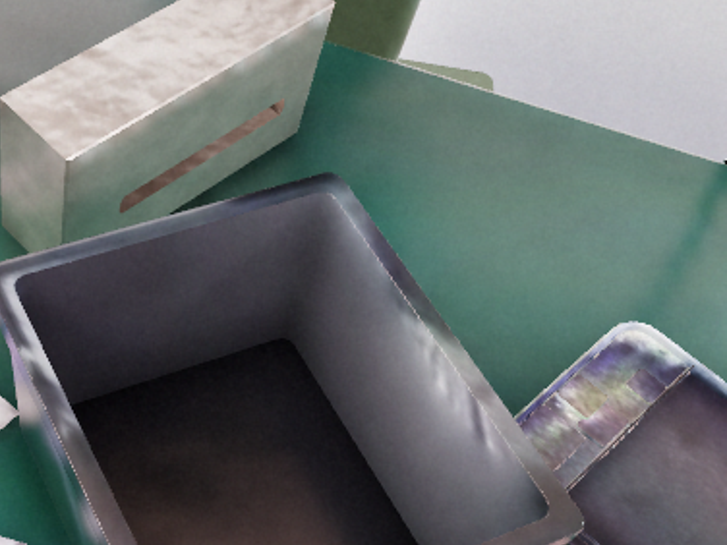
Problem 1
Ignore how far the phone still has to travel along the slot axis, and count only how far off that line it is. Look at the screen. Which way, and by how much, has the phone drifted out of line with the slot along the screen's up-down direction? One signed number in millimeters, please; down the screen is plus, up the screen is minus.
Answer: -17 mm
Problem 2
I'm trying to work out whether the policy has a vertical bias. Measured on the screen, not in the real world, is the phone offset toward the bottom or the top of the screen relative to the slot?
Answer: Top
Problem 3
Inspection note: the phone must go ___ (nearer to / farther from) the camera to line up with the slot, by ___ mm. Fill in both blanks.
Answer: Nearer to, 5 mm
